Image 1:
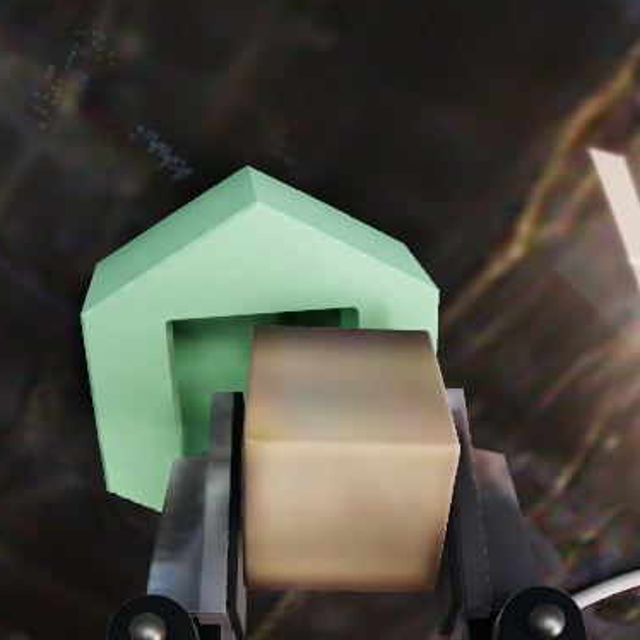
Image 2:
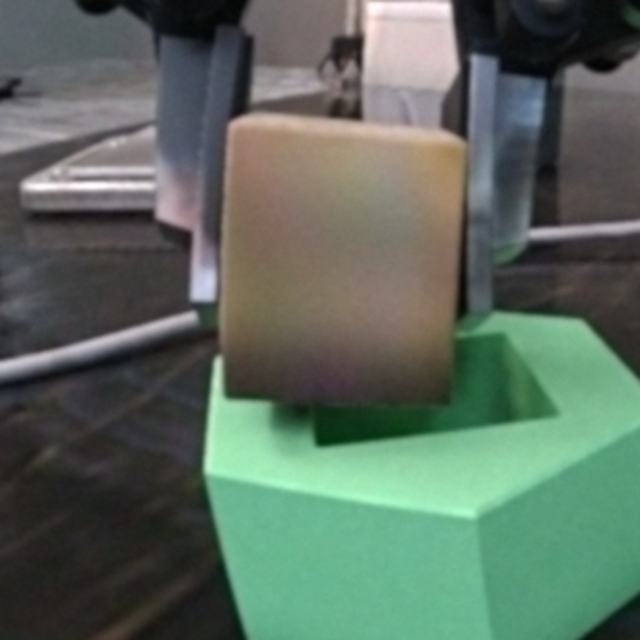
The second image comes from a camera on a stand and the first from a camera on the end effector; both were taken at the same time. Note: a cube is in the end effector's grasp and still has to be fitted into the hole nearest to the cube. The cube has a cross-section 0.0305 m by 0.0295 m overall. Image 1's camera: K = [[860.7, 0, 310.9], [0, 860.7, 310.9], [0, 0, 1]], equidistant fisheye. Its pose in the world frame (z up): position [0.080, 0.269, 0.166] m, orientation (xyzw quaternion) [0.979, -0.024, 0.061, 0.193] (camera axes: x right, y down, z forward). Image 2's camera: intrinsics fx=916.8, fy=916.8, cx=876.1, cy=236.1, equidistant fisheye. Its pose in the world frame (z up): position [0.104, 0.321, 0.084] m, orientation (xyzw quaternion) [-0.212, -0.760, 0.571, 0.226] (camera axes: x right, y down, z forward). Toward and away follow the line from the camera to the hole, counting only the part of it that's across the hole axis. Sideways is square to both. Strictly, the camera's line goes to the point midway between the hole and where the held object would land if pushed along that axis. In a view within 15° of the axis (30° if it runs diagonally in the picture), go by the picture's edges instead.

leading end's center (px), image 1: (337, 397)
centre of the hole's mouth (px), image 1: (266, 397)
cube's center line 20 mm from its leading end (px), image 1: (342, 466)
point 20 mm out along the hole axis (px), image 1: (277, 454)
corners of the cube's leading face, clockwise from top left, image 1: (252, 323), (430, 328), (412, 463), (251, 460)
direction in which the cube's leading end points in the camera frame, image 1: [-0.01, -0.47, 0.88]
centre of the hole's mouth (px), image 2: (420, 382)
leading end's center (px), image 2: (336, 371)
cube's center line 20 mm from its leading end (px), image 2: (341, 229)
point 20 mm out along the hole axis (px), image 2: (413, 248)
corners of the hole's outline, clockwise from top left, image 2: (303, 351), (504, 331), (563, 416), (314, 449)
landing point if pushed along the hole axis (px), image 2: (338, 393)
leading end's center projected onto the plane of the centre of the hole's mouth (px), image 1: (334, 389)
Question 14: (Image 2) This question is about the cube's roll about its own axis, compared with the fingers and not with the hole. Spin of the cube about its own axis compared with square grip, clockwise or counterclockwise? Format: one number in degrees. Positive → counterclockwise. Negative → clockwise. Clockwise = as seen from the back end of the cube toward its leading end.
-3
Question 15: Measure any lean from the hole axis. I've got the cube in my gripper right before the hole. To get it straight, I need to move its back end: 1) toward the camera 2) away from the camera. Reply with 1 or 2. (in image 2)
1
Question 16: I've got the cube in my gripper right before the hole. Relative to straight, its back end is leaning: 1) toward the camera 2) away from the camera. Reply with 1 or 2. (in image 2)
2
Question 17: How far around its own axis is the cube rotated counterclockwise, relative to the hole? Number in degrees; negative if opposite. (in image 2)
-3
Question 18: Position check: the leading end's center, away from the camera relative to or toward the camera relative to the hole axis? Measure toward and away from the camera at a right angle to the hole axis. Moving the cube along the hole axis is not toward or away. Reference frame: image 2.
toward
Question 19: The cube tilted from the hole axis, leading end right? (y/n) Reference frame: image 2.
no
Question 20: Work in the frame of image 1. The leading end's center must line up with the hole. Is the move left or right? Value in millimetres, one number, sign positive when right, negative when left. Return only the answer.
-12
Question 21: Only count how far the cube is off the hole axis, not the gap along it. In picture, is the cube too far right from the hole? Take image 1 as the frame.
Yes
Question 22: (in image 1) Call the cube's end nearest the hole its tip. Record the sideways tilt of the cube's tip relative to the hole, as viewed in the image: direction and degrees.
Right, 8°
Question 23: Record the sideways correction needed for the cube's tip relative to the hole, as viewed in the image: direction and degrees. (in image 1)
Left, 8°
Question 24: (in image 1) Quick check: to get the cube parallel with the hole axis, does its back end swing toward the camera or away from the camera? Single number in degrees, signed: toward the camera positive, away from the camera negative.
4
